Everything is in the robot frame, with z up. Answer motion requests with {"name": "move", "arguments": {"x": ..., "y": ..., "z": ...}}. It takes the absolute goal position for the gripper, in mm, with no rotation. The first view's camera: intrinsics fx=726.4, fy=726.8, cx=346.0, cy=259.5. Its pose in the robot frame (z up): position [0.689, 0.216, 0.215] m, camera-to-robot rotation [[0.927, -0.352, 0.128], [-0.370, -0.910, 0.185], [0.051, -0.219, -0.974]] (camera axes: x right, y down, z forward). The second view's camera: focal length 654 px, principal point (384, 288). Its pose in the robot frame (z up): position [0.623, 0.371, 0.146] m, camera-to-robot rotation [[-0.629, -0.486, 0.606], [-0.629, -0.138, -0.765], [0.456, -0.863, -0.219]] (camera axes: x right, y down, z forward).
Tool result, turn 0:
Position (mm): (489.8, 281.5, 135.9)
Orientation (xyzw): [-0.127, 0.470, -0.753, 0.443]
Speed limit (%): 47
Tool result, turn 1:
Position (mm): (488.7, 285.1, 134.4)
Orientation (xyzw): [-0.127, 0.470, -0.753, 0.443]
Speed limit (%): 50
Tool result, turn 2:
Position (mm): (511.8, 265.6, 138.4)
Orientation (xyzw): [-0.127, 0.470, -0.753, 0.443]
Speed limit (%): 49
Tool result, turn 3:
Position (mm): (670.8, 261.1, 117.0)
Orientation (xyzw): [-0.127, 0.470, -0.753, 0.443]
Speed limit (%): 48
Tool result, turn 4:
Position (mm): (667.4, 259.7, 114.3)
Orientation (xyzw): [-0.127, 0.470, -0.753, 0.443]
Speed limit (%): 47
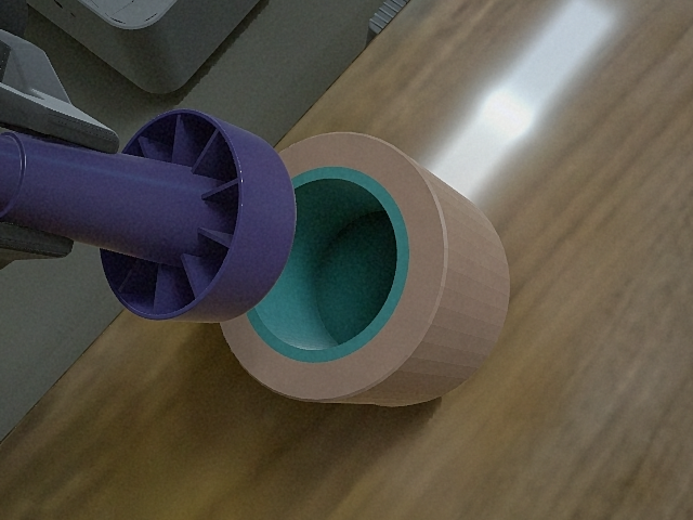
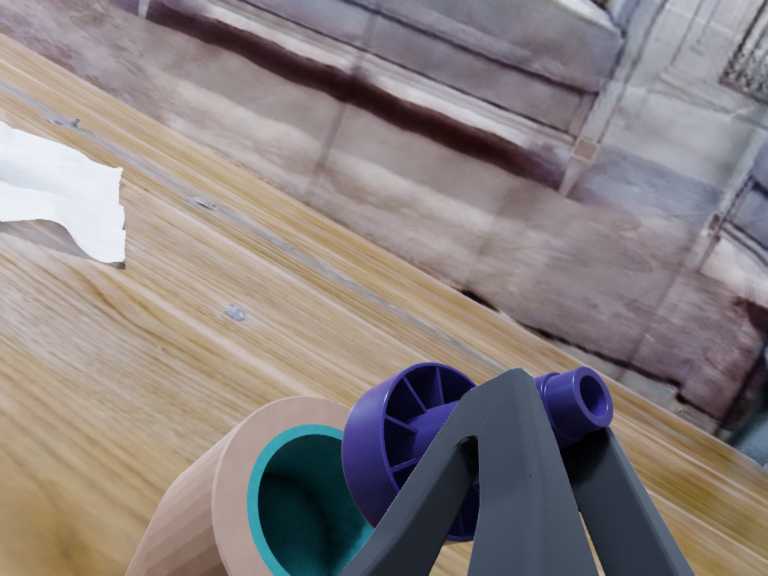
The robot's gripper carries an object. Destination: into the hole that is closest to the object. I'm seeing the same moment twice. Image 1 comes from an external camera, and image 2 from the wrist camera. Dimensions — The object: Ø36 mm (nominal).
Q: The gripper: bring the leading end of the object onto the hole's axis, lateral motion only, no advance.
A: {"name": "move", "arguments": {"x": 667.0, "y": 259.1, "z": 114.2}}
